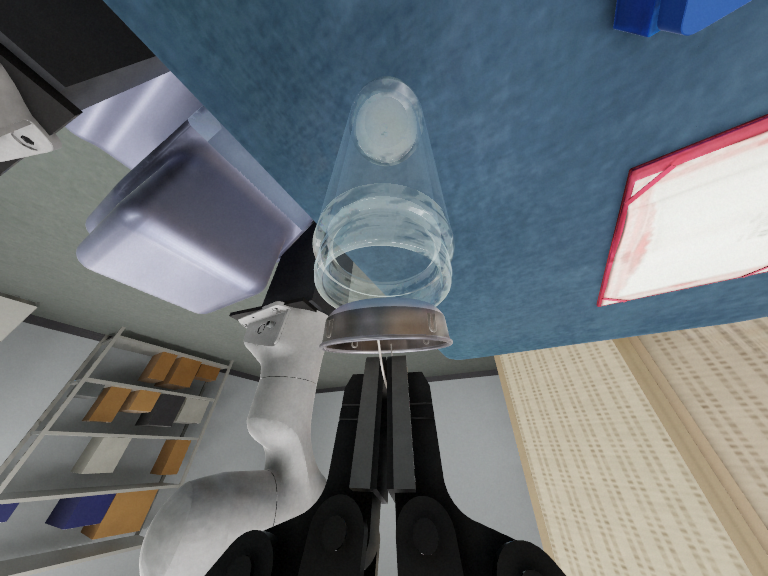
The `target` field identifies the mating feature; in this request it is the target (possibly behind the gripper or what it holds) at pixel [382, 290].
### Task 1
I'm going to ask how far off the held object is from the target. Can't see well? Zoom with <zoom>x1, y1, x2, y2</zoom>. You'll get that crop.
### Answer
<zoom>280, 200, 490, 410</zoom>
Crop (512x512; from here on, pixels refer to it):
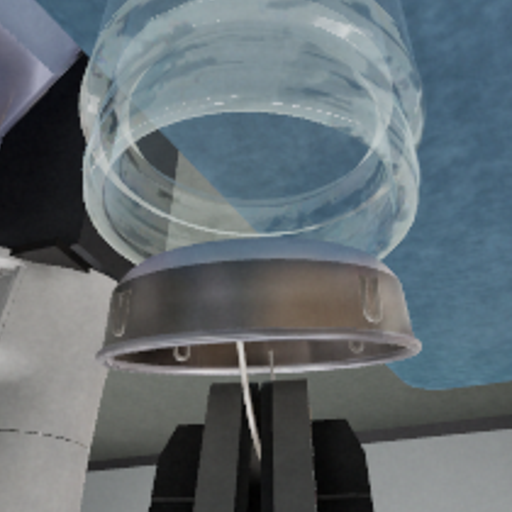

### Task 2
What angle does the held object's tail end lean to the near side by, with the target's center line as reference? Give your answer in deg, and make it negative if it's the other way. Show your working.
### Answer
If it were straight, the held object would be seen about 60° from end-on
It's seen about 76° from end-on
Its tail end leans 76 - 60 = 16° to the far side, so its leading end points to the near side
Final answer: -16

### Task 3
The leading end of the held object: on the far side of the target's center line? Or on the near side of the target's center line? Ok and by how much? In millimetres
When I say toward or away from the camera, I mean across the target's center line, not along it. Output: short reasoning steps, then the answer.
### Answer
Leading end at x=256, y=271, target at x=250, y=220
Gap along the axis ≈ 9.1 mm
Pushed straight in, it lands at x=257, y=228
Its miss has a component of 7.6 px to the far side
Scale that way ≈ 3.13 px/mm
Offset = 7.6 / 3.13 = 2.4 mm
Final answer: 2.4 mm to the far side

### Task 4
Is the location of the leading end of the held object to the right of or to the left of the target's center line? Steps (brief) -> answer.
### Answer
Leading end at x=256, y=271, target at x=250, y=220
Gap along the axis ≈ 9.1 mm
Pushed straight in, it lands at x=257, y=228
Its miss has a component of 6.7 px right
Scale that way ≈ 5.51 px/mm
Offset = 6.7 / 5.51 = 1.2 mm
Final answer: Right

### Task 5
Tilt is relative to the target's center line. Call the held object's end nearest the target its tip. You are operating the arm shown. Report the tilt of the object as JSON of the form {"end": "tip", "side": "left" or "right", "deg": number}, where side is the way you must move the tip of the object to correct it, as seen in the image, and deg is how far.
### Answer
{"end": "tip", "side": "right", "deg": 3}

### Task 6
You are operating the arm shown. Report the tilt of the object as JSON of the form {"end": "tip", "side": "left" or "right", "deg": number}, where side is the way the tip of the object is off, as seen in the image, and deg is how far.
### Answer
{"end": "tip", "side": "left", "deg": 3}
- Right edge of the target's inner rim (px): x=396, y=224
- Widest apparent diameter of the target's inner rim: 296 px
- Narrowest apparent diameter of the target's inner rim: 174 px
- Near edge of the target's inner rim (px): x=252, y=113
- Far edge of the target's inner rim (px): x=249, y=289
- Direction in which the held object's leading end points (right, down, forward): [-0.03, -0.94, 0.35]
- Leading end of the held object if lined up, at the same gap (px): x=249, y=264
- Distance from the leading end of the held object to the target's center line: 2.7 mm
